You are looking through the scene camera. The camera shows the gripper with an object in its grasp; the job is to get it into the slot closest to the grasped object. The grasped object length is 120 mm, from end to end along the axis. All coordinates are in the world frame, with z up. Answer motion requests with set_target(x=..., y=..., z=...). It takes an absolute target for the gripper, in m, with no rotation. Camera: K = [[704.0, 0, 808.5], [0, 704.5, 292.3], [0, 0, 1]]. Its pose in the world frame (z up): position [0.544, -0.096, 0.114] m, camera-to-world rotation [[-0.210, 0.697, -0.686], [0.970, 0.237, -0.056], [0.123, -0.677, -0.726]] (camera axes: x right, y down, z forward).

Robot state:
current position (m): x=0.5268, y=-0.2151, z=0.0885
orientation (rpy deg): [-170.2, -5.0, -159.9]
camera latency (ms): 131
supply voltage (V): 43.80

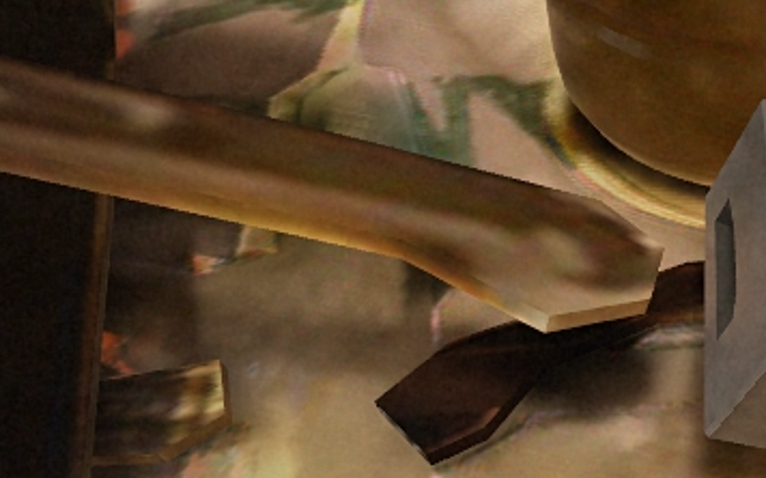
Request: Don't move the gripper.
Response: set_target(x=0.5268, y=-0.2151, z=0.0885)
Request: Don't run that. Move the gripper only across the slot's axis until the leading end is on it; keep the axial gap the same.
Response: set_target(x=0.5222, y=-0.2164, z=0.0889)
